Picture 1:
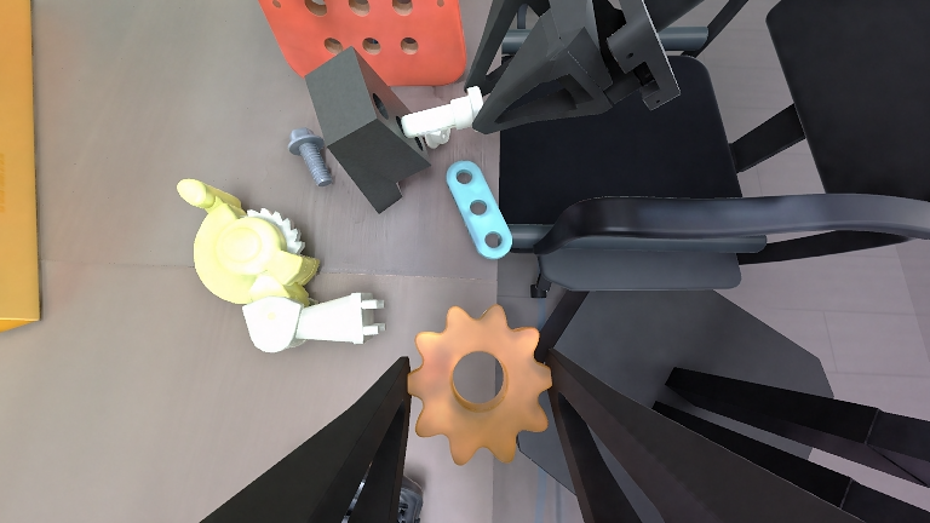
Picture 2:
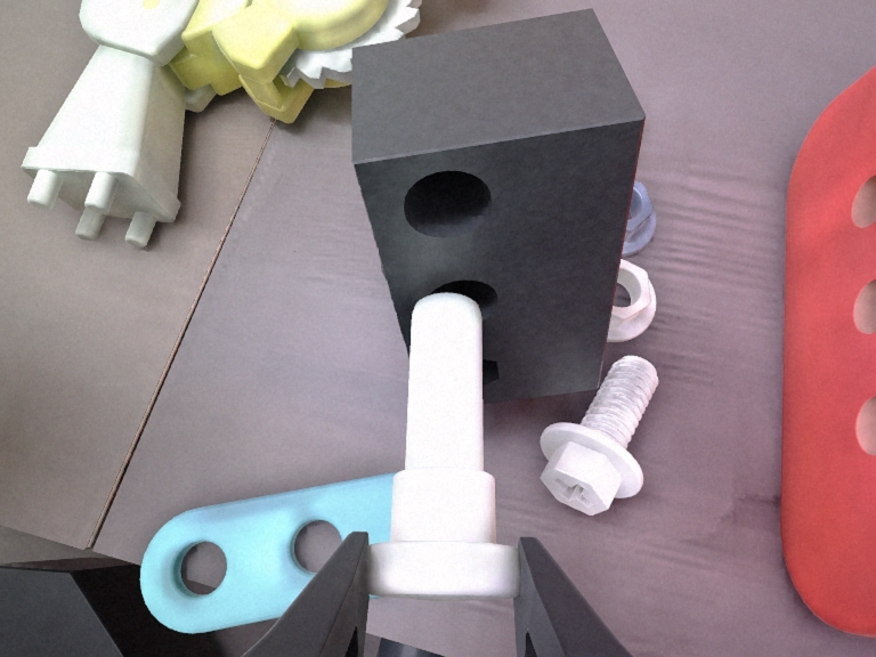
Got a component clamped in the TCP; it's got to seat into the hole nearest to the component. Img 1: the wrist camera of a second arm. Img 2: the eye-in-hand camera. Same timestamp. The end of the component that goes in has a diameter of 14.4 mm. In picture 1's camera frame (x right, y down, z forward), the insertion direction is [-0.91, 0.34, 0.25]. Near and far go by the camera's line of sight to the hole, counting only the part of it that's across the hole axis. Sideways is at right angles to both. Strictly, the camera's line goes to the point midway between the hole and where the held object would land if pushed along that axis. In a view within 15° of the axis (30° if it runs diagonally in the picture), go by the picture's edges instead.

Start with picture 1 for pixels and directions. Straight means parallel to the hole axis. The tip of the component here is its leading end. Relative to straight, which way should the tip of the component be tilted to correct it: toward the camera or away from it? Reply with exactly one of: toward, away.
away

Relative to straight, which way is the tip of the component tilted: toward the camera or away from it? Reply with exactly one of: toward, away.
toward

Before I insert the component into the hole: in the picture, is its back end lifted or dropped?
Dropped

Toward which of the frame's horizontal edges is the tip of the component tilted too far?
Toward the top edge

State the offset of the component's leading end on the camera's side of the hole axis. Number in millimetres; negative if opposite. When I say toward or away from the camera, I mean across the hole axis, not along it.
4.0

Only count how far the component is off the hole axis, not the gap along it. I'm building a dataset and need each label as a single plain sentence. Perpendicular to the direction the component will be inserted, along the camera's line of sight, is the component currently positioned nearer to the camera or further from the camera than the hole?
It is positioned nearer to the camera.
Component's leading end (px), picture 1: (403, 128)
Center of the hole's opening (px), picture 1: (402, 127)
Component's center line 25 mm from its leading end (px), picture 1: (438, 119)
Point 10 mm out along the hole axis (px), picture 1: (414, 120)
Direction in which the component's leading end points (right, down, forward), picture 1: [-0.98, 0.21, 0.06]
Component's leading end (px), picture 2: (446, 304)
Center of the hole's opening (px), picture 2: (461, 304)
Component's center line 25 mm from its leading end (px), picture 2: (444, 421)
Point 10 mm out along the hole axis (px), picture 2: (467, 342)
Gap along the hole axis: 1.8 mm
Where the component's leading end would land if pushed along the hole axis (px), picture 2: (446, 298)
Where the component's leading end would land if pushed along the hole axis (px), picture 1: (401, 129)
